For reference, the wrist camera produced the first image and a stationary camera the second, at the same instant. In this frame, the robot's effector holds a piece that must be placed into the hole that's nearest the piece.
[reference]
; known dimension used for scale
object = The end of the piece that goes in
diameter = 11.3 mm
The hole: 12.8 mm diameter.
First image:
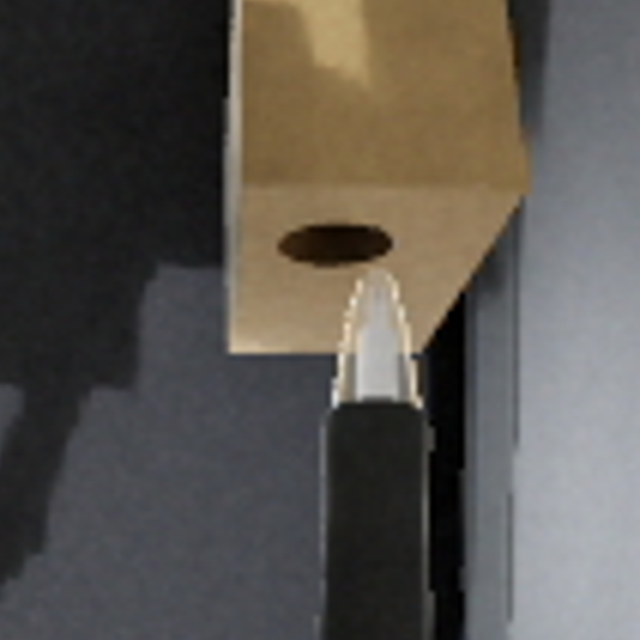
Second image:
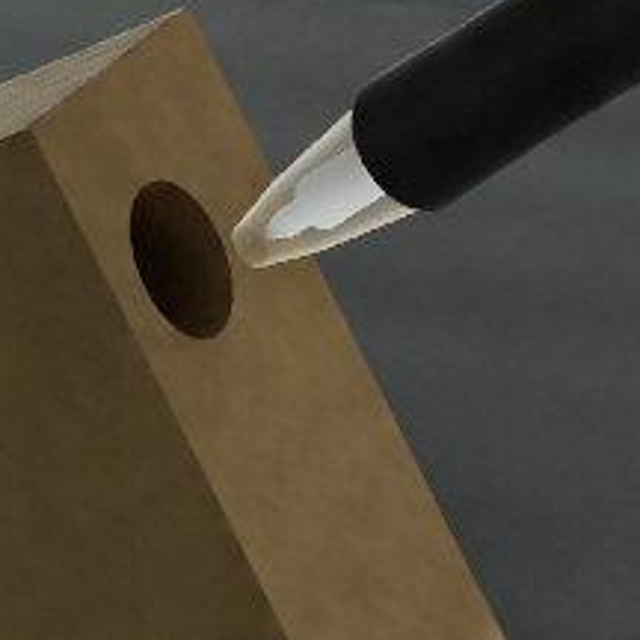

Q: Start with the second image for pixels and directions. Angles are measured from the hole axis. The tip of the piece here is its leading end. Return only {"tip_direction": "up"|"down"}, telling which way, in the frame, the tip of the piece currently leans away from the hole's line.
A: {"tip_direction": "down"}

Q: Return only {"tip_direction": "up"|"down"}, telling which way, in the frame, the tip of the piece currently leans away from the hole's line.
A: {"tip_direction": "down"}

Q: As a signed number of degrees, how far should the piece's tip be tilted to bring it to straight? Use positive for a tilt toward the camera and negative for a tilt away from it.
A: +5.3°

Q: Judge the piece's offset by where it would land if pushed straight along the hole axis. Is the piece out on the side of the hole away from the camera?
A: Yes

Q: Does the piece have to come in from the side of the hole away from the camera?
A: Yes

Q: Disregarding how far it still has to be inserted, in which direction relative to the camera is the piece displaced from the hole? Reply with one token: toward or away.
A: away
